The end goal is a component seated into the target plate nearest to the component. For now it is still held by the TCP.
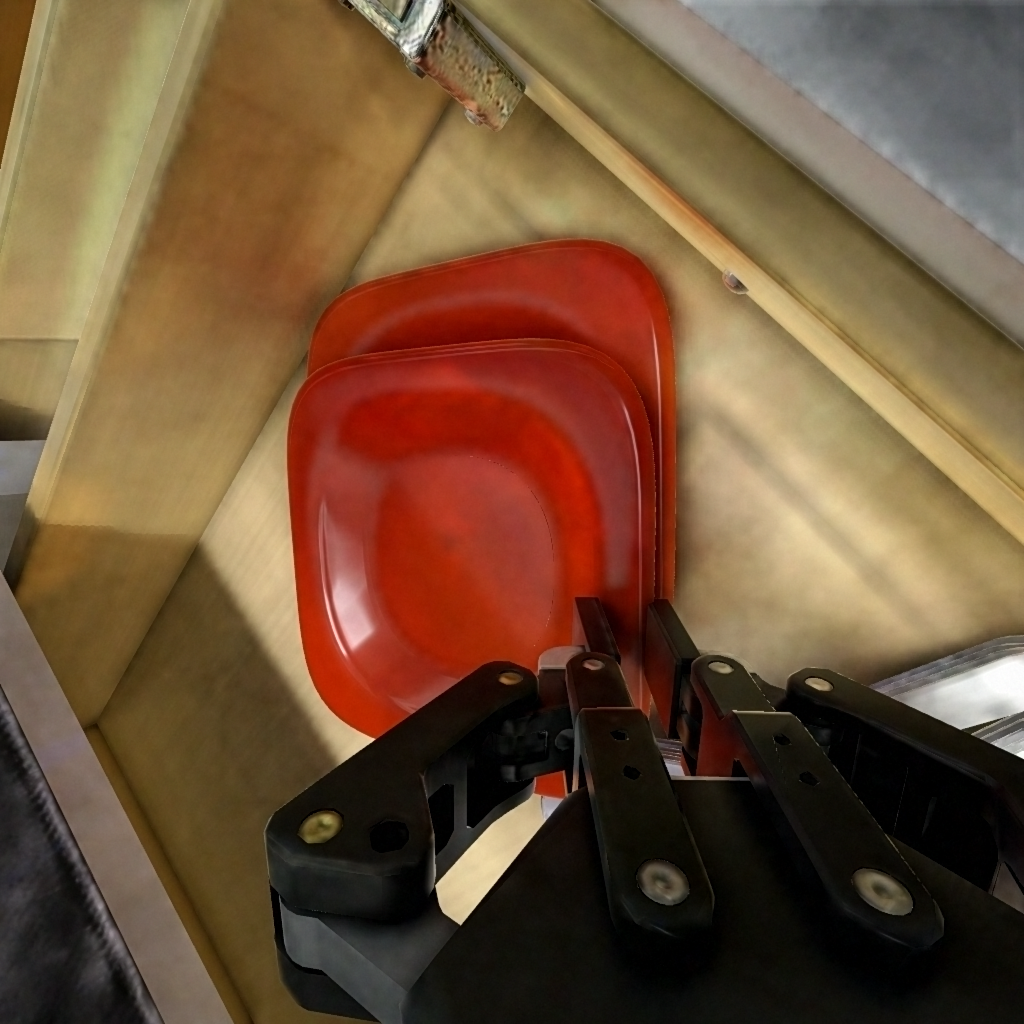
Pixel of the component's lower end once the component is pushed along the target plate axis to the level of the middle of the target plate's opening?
(463, 559)
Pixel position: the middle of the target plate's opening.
(454, 483)
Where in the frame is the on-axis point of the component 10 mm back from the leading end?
(443, 566)
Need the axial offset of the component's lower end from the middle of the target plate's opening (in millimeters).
2.5
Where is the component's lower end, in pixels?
(459, 560)
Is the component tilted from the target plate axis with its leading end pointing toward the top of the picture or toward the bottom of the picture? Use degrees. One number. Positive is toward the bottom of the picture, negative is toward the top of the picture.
-1
